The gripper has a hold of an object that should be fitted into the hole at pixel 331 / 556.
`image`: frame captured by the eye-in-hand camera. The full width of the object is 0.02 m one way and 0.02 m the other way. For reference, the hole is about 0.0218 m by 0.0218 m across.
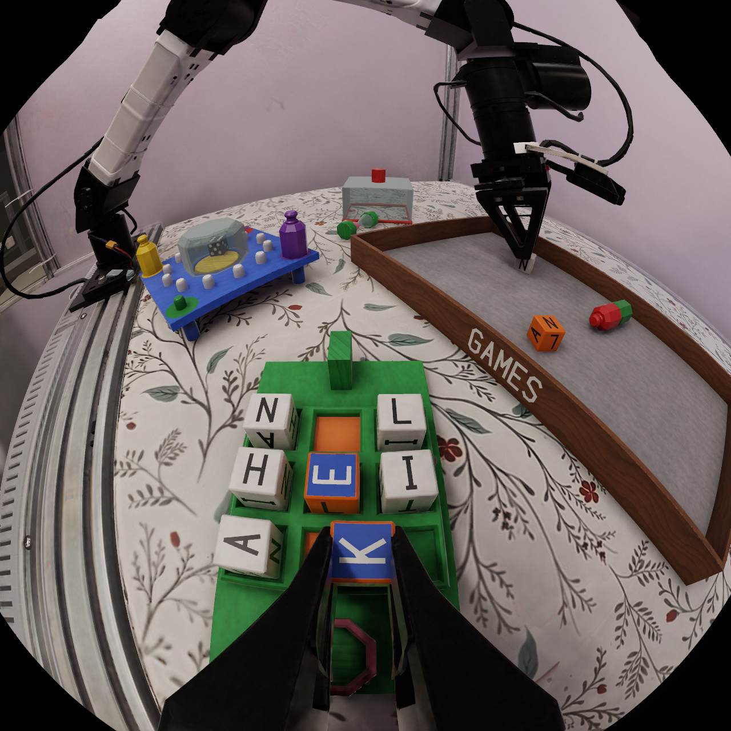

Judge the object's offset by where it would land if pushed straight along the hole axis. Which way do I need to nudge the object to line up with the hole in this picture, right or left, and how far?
Left, 12 mm
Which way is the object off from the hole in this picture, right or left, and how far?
Right, 12 mm
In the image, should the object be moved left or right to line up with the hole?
Left
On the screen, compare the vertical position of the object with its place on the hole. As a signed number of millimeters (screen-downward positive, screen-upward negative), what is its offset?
+2 mm
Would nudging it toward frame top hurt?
No
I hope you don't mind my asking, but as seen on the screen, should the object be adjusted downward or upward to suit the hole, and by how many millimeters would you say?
Upward, 2 mm
